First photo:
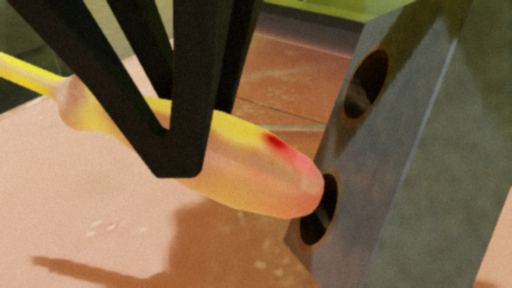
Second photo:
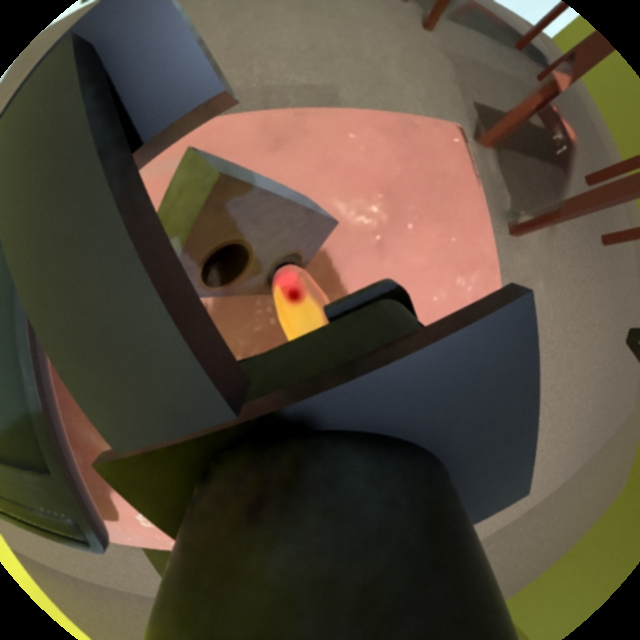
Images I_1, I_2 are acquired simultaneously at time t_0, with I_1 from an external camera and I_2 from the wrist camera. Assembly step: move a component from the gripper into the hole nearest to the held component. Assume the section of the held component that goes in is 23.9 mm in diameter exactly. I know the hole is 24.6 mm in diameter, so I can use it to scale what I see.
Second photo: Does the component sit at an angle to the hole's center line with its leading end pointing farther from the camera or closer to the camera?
closer

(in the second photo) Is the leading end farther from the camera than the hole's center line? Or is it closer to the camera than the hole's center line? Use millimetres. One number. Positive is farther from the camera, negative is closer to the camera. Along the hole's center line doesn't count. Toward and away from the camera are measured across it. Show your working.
The second photo: leading end at [283, 268], hole at [284, 270]
The first photo: leading end at [321, 198], hole at [317, 208]
Let g be the gap along the axis, d the offset away from the second photo's camera, and s the offset to the right in the second photo
s ≈ 0.3 mm
In the second photo it looks -1.2 mm out along the axis: 0.87 g + 0.49 d = -1.2
In the first photo it looks -3.5 mm across the axis (down is positive): 0.86 d + 0.51 s = -3.5
Solving: g = 1.0 mm, d = -4.2 mm
Answer: -4.2

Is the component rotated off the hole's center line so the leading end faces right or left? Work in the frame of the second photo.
right
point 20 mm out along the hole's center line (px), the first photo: [262, 189]
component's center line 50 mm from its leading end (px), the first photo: [181, 140]
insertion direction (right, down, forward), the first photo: [0.91, 0.34, 0.23]
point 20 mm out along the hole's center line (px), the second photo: [307, 294]
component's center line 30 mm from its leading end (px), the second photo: [307, 316]
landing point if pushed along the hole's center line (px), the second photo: [282, 267]
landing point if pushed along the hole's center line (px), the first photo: [323, 199]

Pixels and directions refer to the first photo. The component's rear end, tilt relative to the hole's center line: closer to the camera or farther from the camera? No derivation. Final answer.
farther

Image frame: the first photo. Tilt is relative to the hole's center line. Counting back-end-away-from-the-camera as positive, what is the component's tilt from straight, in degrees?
17 degrees

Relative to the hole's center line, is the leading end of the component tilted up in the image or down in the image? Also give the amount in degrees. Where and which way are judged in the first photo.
down, 4 degrees

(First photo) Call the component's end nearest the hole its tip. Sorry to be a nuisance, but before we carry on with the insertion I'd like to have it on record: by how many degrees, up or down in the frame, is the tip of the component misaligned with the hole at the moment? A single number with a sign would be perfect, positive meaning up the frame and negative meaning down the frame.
-4°
